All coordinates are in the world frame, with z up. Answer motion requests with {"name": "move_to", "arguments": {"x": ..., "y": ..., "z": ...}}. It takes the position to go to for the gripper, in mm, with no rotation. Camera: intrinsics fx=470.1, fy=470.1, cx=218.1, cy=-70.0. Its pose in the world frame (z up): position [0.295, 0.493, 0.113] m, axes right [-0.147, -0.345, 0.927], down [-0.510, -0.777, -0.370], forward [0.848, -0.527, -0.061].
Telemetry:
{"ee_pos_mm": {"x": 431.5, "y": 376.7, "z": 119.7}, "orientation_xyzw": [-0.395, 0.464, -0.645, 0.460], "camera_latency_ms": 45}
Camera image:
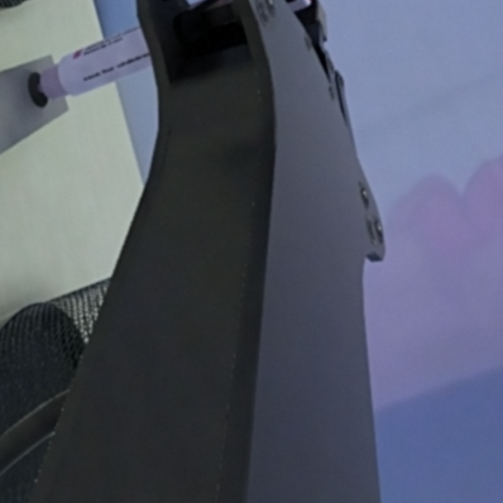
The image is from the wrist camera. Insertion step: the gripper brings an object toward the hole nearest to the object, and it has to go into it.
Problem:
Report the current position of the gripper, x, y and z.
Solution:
{"x": 431.5, "y": 376.7, "z": 119.7}

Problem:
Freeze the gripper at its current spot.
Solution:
{"name": "move_to", "arguments": {"x": 431.5, "y": 376.7, "z": 119.7}}

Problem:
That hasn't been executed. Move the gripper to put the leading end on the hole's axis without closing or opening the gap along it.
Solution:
{"name": "move_to", "arguments": {"x": 432.7, "y": 375.3, "z": 119.7}}
